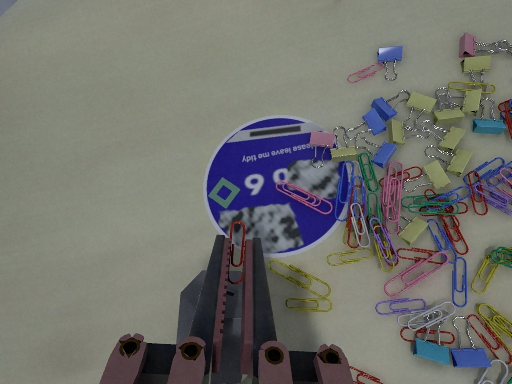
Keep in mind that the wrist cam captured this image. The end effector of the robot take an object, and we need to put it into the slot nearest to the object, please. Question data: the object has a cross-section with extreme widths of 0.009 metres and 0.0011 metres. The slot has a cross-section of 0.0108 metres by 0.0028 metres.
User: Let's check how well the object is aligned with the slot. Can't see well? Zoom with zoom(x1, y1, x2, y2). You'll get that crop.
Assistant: zoom(150, 190, 300, 340)
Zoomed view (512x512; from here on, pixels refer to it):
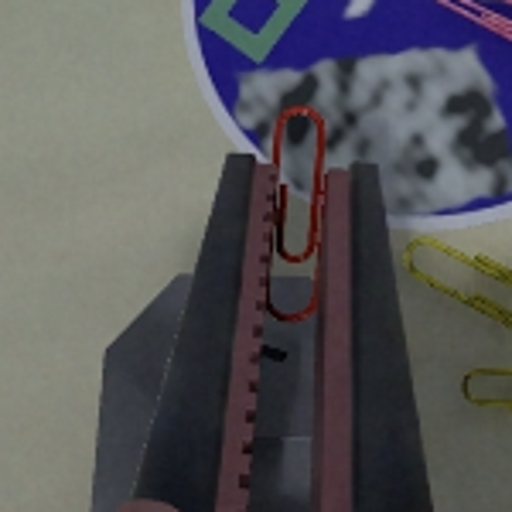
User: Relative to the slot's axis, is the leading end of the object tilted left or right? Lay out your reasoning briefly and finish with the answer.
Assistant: Leading end at (288, 322)
30 mm back along its center line: (305, 130)
If it were straight, that would be at (316, 144)
The difference has a component of 12.5 px left
At about 6.97 px/mm, that's 12.5 / 6.97 = 1.8 mm
Its tail end leans asin(1.8 / 30) = 3° that way, so its leading end points right
So: right
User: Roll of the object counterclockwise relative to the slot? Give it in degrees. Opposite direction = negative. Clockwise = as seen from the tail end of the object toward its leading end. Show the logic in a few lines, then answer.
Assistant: Across its leading end, its midline runs from (267, 321) to (310, 323)
Matched to the slot, that would run from (268, 317) to (309, 326)
So it's rolled about 22° counterclockwise
So: 22
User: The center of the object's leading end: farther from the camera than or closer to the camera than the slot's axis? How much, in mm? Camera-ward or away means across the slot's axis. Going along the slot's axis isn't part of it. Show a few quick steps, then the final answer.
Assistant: Leading end at (288, 322), slot at (255, 347)
Gap along the axis ≈ 14.0 mm
Pushed straight in, it lands at (277, 397)
Its miss has a component of 47.2 px closer to the camera
Scale that way ≈ 4.09 px/mm
Offset = 47.2 / 4.09 = 11.5 mm
So: 11.5 mm closer
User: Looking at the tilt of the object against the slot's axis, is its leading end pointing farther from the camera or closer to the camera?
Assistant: closer
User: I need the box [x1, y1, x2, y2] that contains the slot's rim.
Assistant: [224, 334, 287, 361]
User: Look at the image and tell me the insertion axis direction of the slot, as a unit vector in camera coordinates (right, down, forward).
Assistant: [-0.15, 0.93, 0.33]
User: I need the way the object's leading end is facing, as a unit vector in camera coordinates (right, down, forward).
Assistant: [-0.09, 0.98, 0.17]
